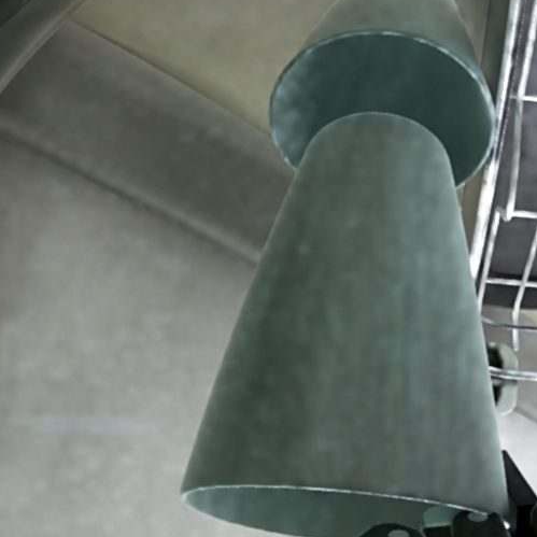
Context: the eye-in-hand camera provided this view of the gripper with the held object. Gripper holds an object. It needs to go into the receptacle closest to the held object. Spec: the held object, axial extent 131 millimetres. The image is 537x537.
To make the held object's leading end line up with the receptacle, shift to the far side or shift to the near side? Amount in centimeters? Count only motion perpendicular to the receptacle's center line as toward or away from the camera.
near side, 0.4 cm
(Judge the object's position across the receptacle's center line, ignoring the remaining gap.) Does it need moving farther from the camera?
No.
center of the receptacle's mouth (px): [380, 128]
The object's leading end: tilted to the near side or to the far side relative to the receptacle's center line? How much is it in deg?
near side, 4 deg
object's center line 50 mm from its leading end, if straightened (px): [364, 264]
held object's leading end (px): [377, 162]
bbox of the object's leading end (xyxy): [308, 110, 446, 206]
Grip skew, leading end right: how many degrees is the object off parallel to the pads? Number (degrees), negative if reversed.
7
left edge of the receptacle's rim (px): [272, 117]
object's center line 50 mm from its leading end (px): [365, 270]
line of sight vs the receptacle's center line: 38 deg
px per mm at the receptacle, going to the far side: 2.0
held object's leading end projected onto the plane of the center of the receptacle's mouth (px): [381, 137]
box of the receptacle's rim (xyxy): [272, 34, 491, 204]
